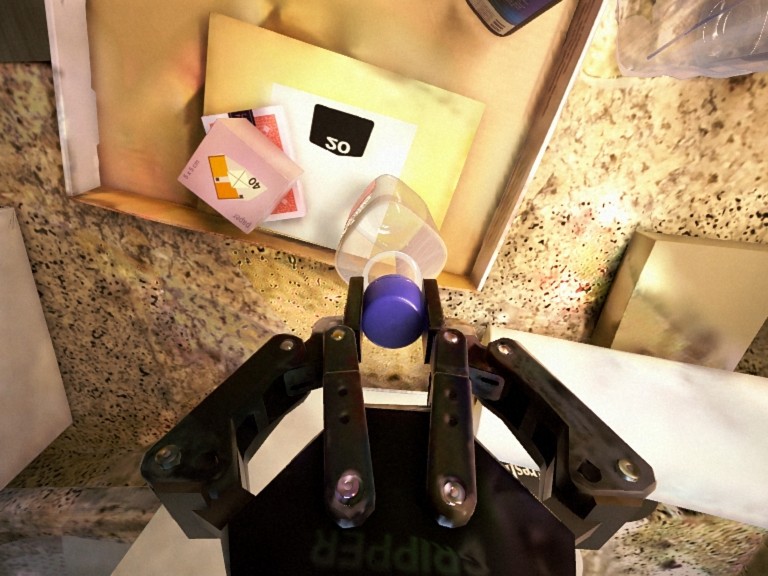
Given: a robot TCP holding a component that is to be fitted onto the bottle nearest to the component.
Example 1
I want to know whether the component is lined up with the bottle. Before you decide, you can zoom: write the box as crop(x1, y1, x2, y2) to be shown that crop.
crop(350, 240, 450, 340)
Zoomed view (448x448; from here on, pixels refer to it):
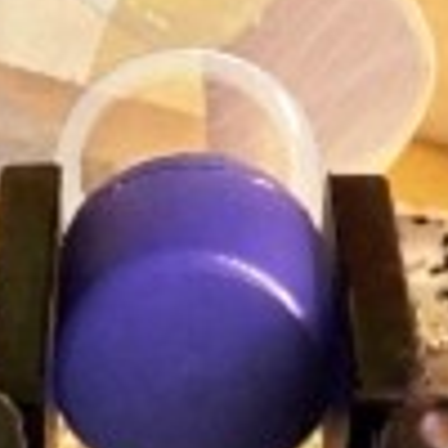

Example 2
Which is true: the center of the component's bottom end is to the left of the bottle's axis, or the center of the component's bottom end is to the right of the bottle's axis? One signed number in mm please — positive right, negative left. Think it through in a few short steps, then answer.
Leading end at x=191, y=266, bottle at x=187, y=240
Gap along the axis ≈ 8.3 mm
Pushed straight on, it lands at x=189, y=233
Its miss has a component of 2.4 px right
Scale that way ≈ 8.72 px/mm
Offset = 2.4 / 8.72 = 0.3 mm
Final answer: 0.3

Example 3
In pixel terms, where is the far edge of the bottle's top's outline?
x=191, y=327

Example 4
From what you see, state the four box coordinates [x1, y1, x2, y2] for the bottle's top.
[89, 148, 287, 326]

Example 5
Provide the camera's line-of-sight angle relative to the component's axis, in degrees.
31°

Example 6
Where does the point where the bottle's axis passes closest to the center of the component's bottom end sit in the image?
x=189, y=273

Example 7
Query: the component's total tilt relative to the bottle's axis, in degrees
4°
